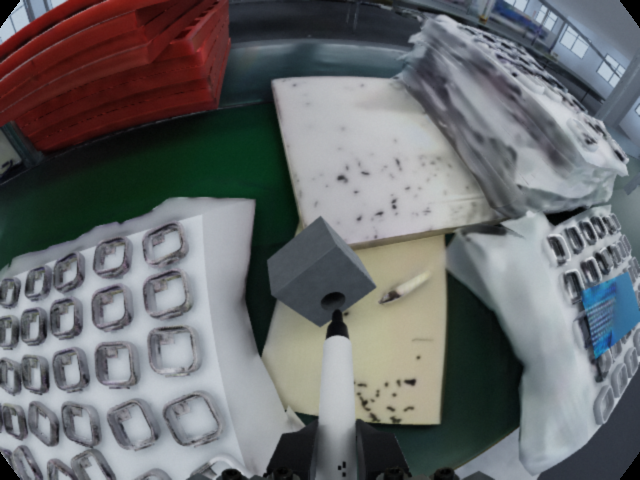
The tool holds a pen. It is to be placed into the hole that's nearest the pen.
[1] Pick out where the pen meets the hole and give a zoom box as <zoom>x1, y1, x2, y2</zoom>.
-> <zoom>290, 270, 400, 380</zoom>
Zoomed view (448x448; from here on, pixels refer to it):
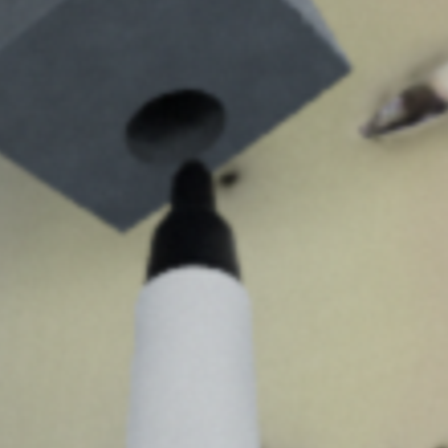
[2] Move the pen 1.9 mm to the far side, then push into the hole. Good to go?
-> No. Swing the pen's rear end 13.5° right and 11.0° to the far side, pivoting on its leading end. Then make that move, and slide it straight in.
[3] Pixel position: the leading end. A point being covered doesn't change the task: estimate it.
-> (192, 164)
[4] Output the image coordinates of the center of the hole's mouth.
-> (175, 128)
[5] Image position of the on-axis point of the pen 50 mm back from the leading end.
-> (193, 395)
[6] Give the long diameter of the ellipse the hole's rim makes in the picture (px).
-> 105 px
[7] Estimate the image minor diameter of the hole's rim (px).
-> 70 px
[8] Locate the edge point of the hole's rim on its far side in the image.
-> (188, 160)
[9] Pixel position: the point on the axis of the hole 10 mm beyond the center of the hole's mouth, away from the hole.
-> (191, 168)
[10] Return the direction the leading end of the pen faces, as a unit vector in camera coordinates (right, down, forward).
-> [0.05, -0.43, 0.90]
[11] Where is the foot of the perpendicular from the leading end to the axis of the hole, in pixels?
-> (192, 171)
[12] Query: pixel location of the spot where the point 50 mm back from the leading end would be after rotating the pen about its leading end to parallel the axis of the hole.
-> (289, 406)
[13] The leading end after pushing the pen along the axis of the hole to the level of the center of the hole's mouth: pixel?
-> (176, 121)
